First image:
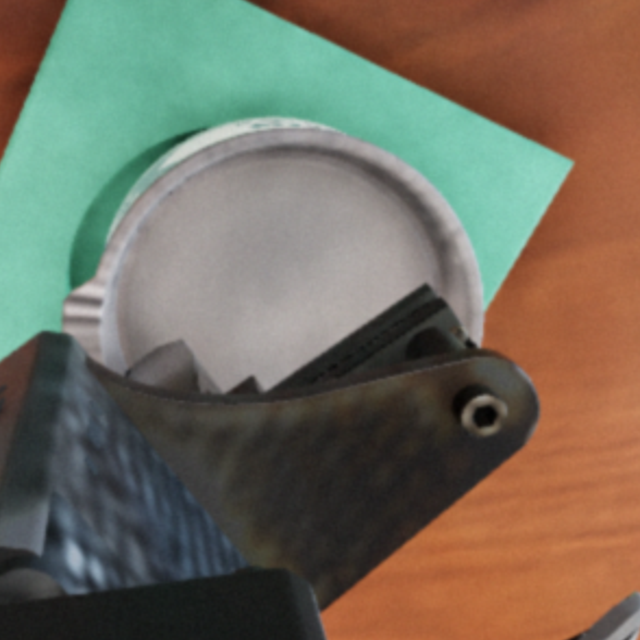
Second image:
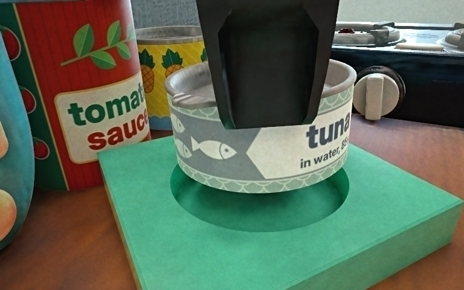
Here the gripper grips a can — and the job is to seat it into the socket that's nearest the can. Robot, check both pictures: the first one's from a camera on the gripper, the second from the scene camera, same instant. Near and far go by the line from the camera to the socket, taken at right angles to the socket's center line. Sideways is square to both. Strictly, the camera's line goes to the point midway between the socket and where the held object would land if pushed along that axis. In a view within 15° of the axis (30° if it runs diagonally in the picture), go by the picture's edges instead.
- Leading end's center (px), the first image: [265, 285]
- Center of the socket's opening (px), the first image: [228, 290]
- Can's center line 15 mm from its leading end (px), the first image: [275, 305]
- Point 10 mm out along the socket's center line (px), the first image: [233, 305]
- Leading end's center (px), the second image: [260, 147]
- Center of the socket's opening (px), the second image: [257, 173]
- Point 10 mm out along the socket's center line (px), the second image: [258, 150]
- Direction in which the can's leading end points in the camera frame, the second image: [0.07, 0.90, 0.43]
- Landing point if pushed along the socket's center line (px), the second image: [259, 164]
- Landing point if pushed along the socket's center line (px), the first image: [261, 274]
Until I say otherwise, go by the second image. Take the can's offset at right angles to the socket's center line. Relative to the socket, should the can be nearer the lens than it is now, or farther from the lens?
Nearer
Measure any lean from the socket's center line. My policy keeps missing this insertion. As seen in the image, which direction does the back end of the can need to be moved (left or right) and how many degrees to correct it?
Right, 2 degrees
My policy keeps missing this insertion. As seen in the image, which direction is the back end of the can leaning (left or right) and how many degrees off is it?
Left, 2 degrees
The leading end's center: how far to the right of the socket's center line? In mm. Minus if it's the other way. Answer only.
0.7
